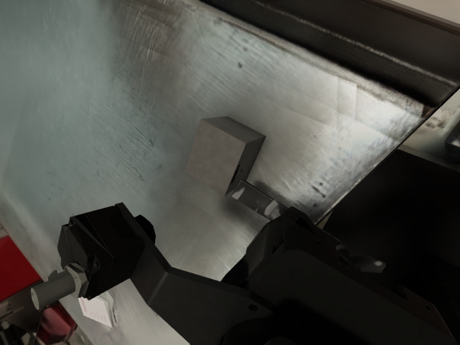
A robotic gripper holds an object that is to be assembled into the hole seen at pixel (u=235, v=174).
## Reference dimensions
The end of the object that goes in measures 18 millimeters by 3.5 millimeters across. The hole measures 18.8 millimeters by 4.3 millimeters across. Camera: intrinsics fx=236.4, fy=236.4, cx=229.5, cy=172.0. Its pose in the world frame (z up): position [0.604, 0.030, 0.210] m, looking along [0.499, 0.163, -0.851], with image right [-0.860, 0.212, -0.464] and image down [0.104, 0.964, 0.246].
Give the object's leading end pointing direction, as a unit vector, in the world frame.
[0.70, -0.68, 0.22]
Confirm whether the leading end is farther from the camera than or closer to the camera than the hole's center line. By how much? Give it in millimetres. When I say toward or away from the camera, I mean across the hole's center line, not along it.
Hard to tell from this view: somewhere between 12.0 mm closer and 1.0 mm farther. I'd look again from closer, or from another side.
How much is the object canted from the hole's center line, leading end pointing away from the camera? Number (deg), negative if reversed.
-15
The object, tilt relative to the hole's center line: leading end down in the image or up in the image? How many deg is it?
Up, 1°
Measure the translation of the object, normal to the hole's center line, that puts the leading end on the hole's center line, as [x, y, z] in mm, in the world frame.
[-3.3, -4.5, -8.1]
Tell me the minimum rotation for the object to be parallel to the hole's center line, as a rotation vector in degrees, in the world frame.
[8, 10, 8]
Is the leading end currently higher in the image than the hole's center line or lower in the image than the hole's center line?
Lower
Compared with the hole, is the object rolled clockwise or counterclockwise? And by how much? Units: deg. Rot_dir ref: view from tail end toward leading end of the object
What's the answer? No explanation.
0°
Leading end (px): [236, 187]
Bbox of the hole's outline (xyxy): [230, 164, 240, 184]
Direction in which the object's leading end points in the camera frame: [-0.85, -0.53, 0.05]
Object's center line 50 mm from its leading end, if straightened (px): [292, 221]
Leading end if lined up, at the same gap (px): [243, 178]
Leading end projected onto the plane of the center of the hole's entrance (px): [228, 182]
